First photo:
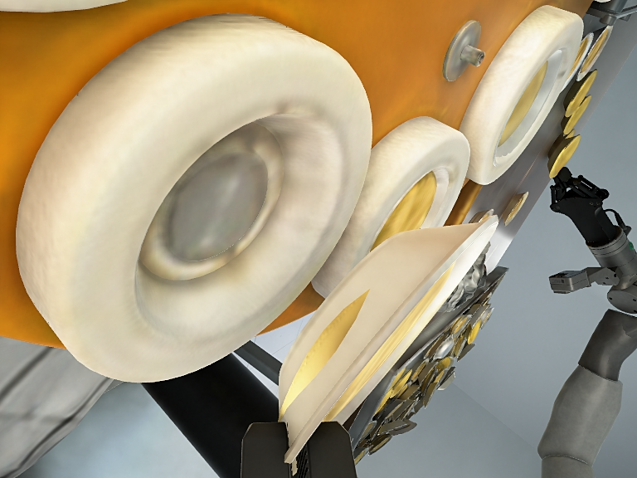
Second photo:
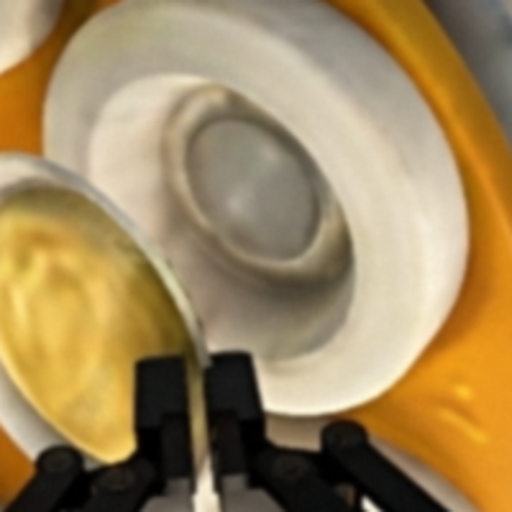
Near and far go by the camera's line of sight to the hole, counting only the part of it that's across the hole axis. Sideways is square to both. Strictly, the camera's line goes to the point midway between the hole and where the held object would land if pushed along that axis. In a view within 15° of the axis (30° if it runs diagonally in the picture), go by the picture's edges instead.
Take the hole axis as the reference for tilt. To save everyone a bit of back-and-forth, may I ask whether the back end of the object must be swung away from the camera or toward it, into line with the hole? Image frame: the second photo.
Away

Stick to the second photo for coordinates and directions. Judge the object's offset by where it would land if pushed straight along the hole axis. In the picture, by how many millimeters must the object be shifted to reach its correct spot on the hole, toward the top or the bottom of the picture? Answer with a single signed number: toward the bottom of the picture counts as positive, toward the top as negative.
-0.9 mm

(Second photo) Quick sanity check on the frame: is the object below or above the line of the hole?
Below

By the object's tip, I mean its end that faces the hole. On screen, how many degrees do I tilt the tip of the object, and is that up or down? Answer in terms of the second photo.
5°, up

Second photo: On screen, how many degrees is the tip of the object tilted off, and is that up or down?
5°, down
